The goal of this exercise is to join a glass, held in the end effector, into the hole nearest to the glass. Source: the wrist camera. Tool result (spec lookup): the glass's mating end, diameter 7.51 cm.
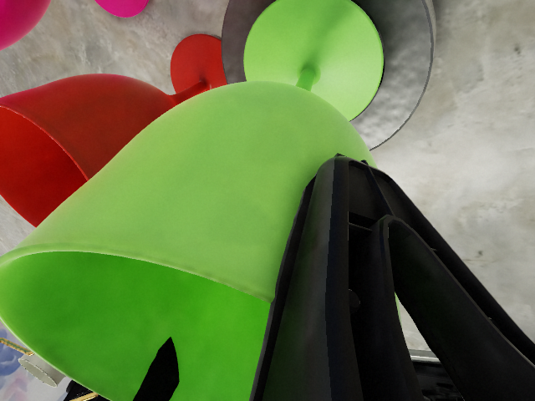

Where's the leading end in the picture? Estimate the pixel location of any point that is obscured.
(310, 68)
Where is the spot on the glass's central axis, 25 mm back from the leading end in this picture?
(303, 88)
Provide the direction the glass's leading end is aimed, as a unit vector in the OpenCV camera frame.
[0.24, -0.66, 0.72]
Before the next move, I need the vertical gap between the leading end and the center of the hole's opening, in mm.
22.4
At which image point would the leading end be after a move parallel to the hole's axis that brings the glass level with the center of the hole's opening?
(321, 58)
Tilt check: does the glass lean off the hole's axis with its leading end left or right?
left
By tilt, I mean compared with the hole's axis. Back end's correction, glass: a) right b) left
b
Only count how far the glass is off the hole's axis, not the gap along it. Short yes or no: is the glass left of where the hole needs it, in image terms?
No
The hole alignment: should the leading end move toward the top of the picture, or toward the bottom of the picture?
down
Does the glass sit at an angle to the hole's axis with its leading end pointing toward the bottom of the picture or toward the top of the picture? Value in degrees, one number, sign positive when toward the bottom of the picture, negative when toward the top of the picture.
-5
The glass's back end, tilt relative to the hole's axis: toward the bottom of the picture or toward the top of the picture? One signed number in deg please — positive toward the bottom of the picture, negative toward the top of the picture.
5
